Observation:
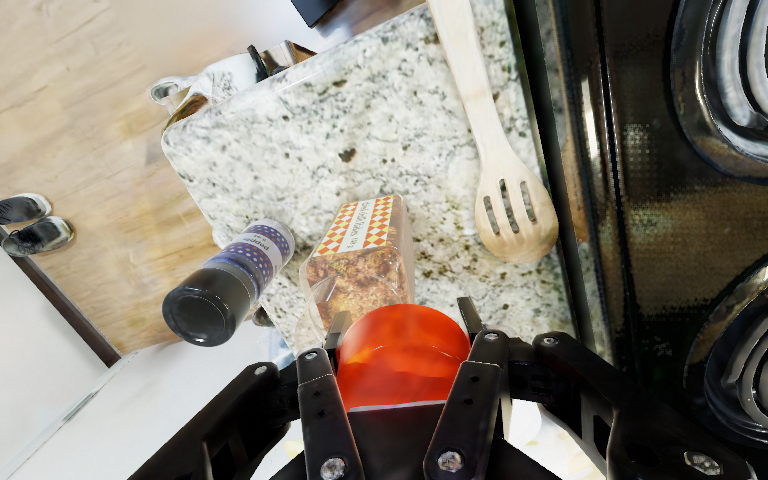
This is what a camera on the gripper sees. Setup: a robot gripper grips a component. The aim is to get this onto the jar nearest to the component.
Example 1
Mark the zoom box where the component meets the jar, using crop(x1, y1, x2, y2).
crop(290, 140, 620, 470)
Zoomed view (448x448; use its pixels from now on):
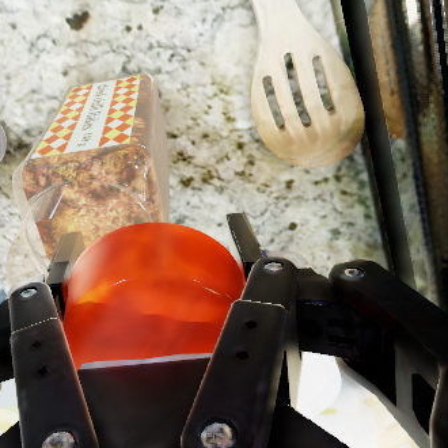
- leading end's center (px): (155, 292)
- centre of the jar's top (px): (79, 278)
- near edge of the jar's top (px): (83, 215)
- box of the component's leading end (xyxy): [69, 220, 243, 353]
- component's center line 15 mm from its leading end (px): (157, 330)
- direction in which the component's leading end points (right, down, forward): [0.04, -0.42, 0.91]
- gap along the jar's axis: 3.3 mm
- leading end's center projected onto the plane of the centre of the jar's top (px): (155, 285)

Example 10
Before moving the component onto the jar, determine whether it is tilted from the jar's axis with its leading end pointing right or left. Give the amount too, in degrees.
1° left

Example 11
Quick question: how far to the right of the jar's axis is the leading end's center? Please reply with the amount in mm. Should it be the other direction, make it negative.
25.7

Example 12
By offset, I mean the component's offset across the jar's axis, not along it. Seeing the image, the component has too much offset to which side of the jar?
The right
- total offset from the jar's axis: 25.7 mm
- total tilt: 1°
